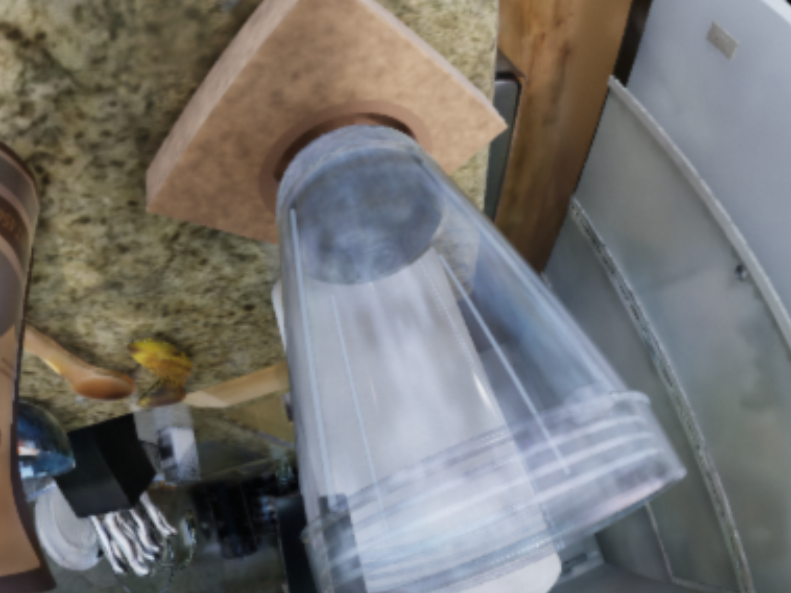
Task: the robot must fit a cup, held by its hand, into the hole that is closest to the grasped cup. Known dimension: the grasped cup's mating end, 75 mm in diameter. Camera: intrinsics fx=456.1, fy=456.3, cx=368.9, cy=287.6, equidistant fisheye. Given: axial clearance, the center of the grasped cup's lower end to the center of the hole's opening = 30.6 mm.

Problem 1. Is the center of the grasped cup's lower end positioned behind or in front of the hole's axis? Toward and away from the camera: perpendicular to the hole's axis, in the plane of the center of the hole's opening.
In front

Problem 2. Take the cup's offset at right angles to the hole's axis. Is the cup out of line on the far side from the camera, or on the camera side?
On the camera side, 20.4 mm.
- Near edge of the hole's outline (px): [327, 120]
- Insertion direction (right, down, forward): [-0.30, -0.84, 0.45]
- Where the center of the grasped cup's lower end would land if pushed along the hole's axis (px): [337, 148]
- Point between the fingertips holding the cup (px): [311, 509]

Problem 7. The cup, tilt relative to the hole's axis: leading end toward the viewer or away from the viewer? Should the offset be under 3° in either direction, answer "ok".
Away

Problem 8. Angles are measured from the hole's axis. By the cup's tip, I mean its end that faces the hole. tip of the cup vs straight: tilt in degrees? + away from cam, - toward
+14°
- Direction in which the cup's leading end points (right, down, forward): [-0.27, -0.71, 0.65]
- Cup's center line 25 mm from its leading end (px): [370, 227]
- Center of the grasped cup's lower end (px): [355, 193]
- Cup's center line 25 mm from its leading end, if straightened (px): [372, 236]
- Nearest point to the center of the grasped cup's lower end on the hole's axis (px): [365, 217]
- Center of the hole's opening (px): [348, 173]
